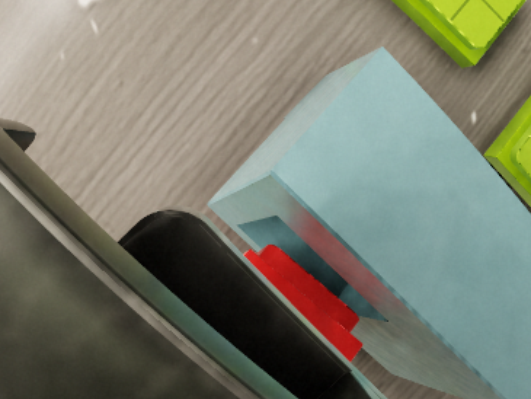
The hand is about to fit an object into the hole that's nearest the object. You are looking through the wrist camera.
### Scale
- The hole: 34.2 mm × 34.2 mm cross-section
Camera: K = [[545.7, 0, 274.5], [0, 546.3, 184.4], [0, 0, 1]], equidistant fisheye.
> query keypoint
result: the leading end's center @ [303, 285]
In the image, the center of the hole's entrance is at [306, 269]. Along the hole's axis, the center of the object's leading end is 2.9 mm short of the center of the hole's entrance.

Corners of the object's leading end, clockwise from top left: [251, 256], [272, 240], [364, 319], [328, 321]
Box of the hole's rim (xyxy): [236, 215, 389, 322]
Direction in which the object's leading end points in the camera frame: [0.62, -0.71, 0.33]
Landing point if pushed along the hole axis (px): [310, 276]

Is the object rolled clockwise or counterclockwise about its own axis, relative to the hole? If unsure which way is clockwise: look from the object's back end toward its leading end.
Counterclockwise

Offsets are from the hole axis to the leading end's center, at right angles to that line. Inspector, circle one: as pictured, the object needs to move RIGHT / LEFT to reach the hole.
Left

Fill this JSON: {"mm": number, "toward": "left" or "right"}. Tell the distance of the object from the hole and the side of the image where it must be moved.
{"mm": 1.8, "toward": "left"}

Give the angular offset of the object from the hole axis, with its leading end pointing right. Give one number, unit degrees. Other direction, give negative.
-1

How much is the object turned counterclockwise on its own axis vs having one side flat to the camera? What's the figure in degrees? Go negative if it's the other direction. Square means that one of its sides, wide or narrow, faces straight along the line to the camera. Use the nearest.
-9

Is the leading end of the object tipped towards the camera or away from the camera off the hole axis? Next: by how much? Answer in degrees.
Away, 2°

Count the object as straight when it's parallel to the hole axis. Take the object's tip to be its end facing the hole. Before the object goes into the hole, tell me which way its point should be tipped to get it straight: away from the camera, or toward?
Toward
